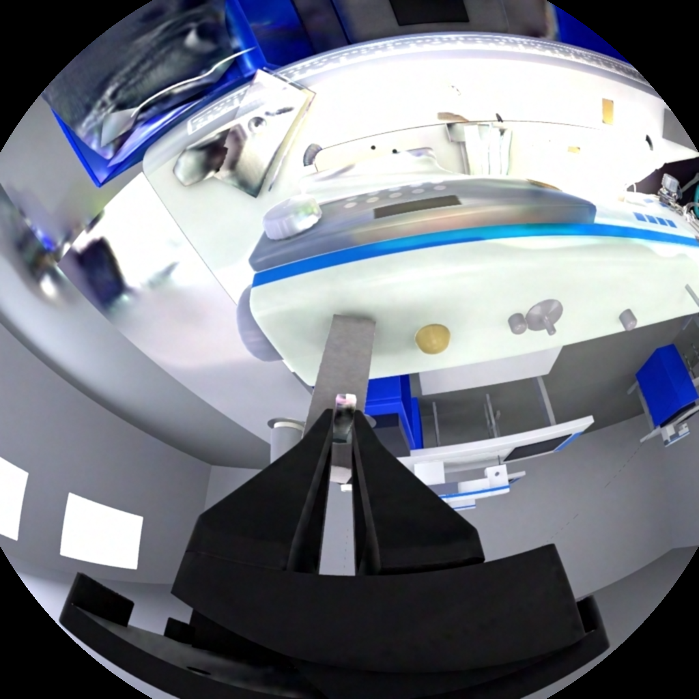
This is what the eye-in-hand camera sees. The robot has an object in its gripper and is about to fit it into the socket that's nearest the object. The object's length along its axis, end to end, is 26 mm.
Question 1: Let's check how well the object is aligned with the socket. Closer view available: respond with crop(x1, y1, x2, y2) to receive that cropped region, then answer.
crop(290, 380, 390, 480)
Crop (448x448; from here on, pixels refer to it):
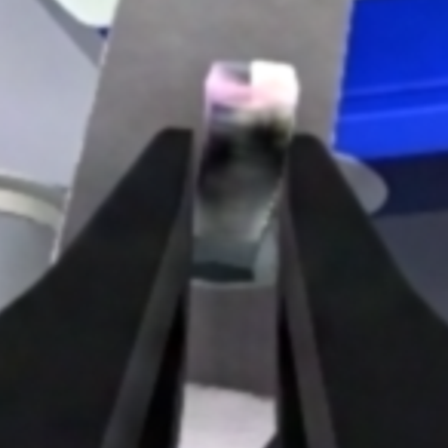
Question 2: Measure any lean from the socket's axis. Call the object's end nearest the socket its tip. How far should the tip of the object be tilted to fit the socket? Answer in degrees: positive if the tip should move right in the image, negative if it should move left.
-2°
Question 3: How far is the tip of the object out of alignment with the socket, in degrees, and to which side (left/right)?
2 degrees, right
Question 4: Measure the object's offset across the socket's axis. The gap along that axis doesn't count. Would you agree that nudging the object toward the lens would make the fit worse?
No
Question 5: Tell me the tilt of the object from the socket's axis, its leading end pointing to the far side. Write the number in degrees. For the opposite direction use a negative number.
-5
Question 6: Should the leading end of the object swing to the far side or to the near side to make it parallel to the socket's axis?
Far side
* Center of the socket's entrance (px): (222, 248)
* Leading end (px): (227, 220)
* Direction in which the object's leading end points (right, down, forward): [-0.10, 0.67, 0.74]
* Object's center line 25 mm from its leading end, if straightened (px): (255, 117)
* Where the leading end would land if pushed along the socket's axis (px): (225, 227)
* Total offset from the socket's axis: 2 mm
